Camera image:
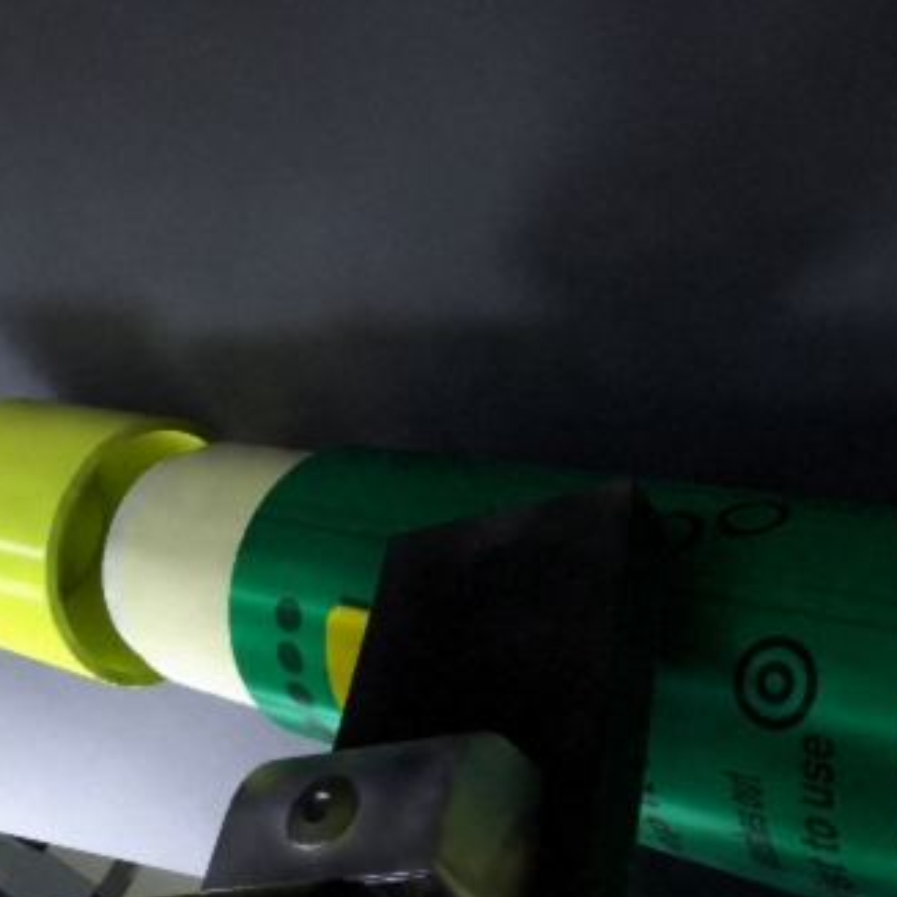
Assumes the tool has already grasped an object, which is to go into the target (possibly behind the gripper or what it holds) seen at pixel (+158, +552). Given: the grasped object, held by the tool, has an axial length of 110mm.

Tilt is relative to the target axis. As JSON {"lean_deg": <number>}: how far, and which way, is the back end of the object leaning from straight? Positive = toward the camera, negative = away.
{"lean_deg": 5}
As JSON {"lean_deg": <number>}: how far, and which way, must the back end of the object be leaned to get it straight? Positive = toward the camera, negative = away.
{"lean_deg": -5}
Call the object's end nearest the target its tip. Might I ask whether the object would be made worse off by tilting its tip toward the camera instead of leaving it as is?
No
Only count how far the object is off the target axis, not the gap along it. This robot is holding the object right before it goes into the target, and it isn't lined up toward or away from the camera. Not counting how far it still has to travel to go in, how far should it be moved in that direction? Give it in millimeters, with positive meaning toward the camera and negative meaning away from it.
+1.7 mm
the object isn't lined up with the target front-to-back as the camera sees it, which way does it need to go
forward, toward the camera
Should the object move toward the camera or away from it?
toward
